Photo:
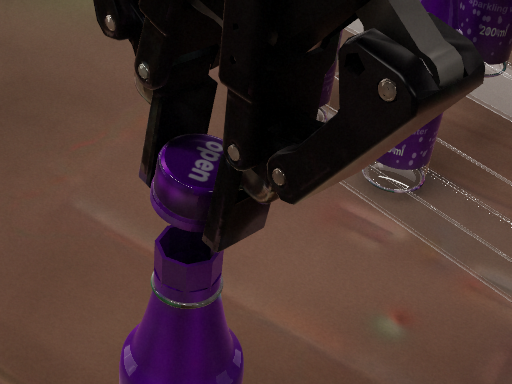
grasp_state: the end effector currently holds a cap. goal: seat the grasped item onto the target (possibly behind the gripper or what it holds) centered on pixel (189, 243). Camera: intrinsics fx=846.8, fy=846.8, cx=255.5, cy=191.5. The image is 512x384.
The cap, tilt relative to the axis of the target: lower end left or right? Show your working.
Lower end at (194, 199)
10 mm back along its center line: (199, 177)
If it were straight, that would be at (196, 174)
The difference has a component of 3.5 px right
At about 3.15 px/mm, that's 3.5 / 3.15 = 1.1 mm
Its tail end leans asin(1.1 / 10) = 6° that way, so its lower end points left
So: Left

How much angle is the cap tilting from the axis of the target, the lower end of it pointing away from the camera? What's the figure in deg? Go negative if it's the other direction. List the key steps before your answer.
If it were straight, the cap would be seen about 51° from end-on
It's seen about 46° from end-on
Its tail end leans 51 - 46 = 5° closer to the camera, so its lower end points farther from the camera
So: 5

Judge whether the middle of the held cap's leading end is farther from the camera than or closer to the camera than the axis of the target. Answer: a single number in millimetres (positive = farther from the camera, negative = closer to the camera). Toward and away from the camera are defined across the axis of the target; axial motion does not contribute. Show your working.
Lower end at (194, 199), target at (189, 243)
Gap along the axis ≈ 24.1 mm
Pushed straight on, it lands at (191, 253)
Its miss has a component of 10.2 px closer to the camera
Scale that way ≈ 1.94 px/mm
Offset = 10.2 / 1.94 = 5.3 mm
So: -5.3

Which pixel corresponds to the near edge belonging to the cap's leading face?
(192, 231)

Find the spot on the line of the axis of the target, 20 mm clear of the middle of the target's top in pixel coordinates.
(192, 198)

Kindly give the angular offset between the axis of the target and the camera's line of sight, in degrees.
48°

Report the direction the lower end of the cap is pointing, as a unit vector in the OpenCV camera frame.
[-0.21, 0.70, 0.68]
